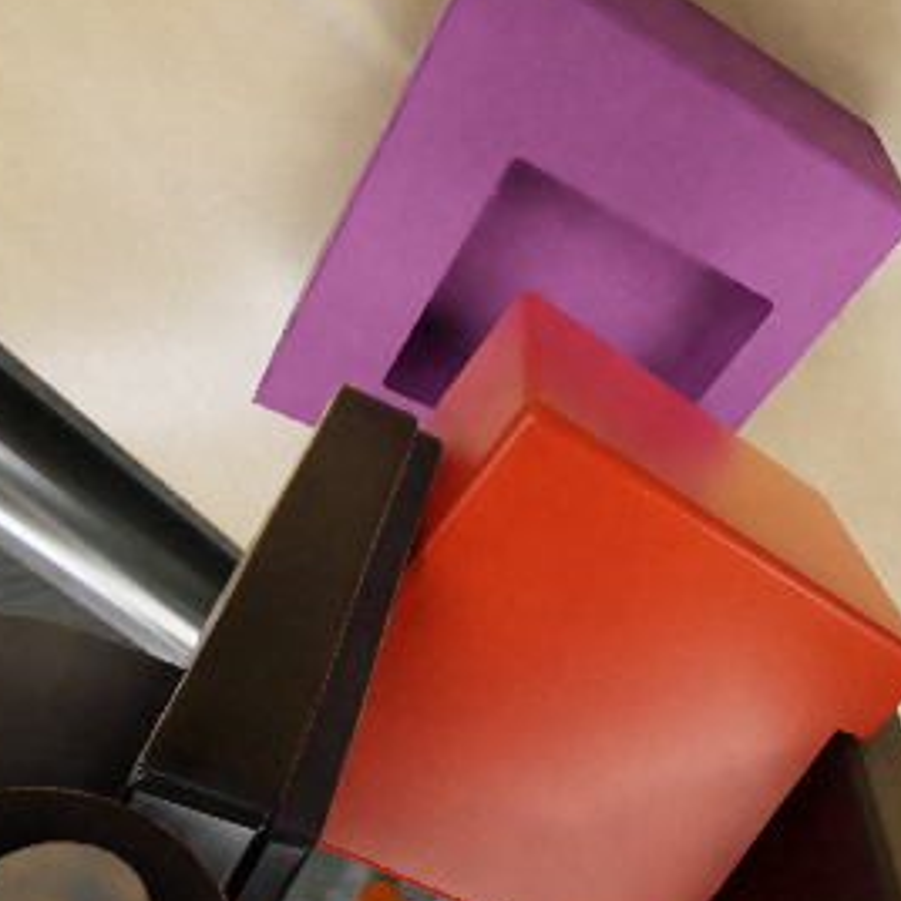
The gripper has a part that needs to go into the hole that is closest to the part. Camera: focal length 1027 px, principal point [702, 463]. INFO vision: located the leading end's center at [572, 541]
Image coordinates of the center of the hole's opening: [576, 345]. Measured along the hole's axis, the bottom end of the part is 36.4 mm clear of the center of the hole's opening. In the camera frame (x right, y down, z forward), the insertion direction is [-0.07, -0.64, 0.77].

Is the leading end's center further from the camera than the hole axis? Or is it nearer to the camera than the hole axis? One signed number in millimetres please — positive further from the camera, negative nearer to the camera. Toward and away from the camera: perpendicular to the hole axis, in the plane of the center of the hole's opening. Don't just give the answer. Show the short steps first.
Leading end at [572, 541], hole at [576, 345]
Gap along the axis ≈ 36.4 mm
Pushed straight in, it lands at [579, 320]
Its miss has a component of 25.0 px nearer to the camera
Scale that way ≈ 7.37 px/mm
Offset = 25.0 / 7.37 = 3.4 mm
Answer: -3.4

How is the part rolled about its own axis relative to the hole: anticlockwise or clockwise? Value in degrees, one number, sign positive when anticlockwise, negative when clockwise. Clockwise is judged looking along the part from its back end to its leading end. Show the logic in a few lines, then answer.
Across its leading end, its midline runs from [408, 441] to [715, 629]
Matched to the hole, that would run from [396, 460] to [727, 613]
So it's rolled about 7° clockwise
Answer: -7

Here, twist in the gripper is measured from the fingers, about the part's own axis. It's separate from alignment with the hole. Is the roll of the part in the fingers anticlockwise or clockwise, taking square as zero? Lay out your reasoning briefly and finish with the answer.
Across its leading end, its midline runs from [408, 441] to [715, 629]
Square in the fingers, that would run from [397, 457] to [725, 615]
So it's rolled about 6° clockwise
Answer: clockwise

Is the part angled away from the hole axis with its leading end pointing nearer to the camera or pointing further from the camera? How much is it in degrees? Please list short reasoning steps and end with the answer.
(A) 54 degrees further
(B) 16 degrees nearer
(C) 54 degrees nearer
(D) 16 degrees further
Leading end at [572, 541]
20 mm back along its center line: [587, 674]
If it were straight, that would be at [565, 733]
The difference has a component of 49.4 px nearer to the camera
At about 8.78 px/mm, that's 49.4 / 8.78 = 5.6 mm
Its back end leans asin(5.6 / 20) = 16° that way, so its leading end points further from the camera
Answer: D

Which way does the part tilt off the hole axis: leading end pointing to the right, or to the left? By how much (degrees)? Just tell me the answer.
4 degrees left

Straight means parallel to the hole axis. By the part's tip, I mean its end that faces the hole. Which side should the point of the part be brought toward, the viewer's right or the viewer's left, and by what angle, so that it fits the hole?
The viewer's right, 4°

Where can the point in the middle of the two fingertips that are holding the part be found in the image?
[576, 585]

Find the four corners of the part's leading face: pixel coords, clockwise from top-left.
[526, 281], [829, 497], [608, 751], [299, 588]

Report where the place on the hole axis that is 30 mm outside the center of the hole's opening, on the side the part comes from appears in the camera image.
[569, 520]

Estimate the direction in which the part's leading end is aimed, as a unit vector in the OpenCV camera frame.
[-0.17, -0.40, 0.90]

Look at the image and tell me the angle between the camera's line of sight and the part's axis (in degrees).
28
